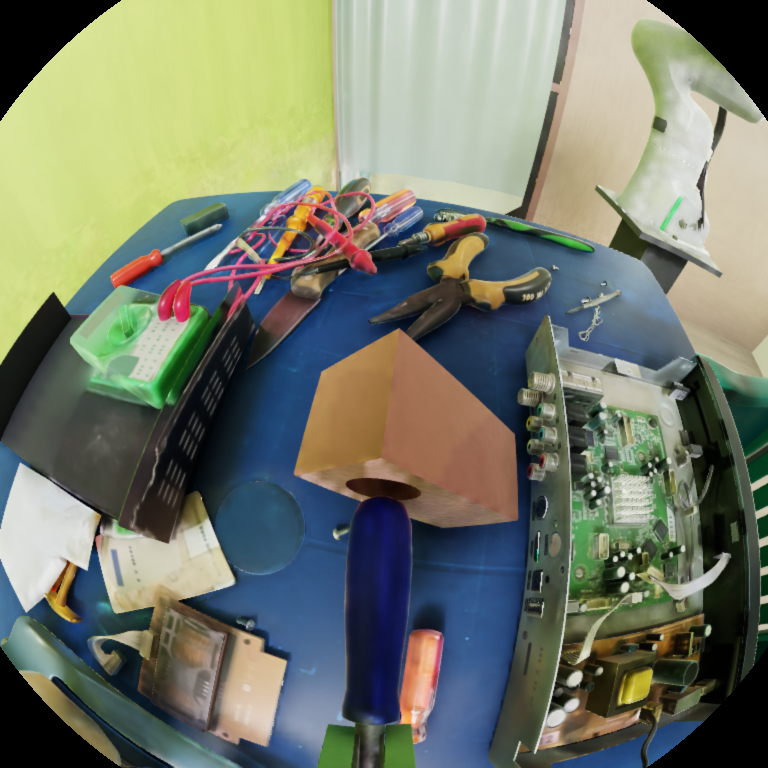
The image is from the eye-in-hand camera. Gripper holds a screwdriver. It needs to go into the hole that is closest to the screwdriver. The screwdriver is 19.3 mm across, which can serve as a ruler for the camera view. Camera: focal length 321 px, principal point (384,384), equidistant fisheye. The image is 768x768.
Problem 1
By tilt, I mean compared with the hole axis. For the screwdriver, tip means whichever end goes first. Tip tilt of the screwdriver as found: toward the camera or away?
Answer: As found, the tip is tilted 8.3° away from the camera.
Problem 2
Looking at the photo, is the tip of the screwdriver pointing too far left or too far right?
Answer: It's pointing too far left.
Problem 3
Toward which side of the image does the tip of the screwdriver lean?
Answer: Left
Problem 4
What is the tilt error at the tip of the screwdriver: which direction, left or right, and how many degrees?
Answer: Left, 4.5°
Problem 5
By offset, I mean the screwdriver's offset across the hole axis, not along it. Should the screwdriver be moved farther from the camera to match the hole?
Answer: No
